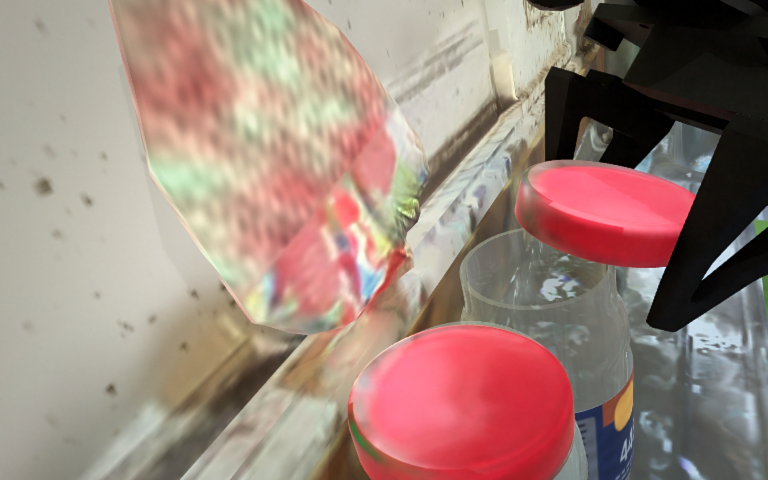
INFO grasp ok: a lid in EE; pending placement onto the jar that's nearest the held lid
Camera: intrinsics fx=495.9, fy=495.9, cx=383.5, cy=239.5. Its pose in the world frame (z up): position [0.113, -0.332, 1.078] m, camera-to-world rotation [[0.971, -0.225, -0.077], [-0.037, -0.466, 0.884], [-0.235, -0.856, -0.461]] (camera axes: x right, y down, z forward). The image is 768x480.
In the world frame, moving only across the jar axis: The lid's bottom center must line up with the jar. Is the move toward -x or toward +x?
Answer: -x

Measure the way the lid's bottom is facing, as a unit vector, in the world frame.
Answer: [-0.28, 0.00, -0.96]

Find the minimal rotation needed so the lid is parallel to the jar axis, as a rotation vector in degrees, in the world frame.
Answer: [0, -17, 0]

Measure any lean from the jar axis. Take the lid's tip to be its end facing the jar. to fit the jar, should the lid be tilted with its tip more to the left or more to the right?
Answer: right

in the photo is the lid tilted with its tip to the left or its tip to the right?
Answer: left

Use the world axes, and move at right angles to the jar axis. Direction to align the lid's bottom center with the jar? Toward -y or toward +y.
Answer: +y

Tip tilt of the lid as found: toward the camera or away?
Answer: As found, the tip is tilted 5° toward the camera.

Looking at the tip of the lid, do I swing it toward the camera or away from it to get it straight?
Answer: Away

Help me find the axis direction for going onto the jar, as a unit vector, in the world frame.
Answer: [0.00, 0.00, -1.00]

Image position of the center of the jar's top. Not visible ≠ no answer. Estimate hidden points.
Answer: (533, 262)

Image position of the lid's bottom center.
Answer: (599, 224)

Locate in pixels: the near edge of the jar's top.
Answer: (532, 310)

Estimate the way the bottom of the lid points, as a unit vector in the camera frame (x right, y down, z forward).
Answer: [-0.05, 0.88, 0.47]

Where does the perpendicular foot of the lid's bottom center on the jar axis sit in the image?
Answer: (530, 236)

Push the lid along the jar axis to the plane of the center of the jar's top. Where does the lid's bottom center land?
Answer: (600, 251)

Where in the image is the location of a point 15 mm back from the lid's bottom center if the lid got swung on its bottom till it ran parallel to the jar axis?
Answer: (598, 191)
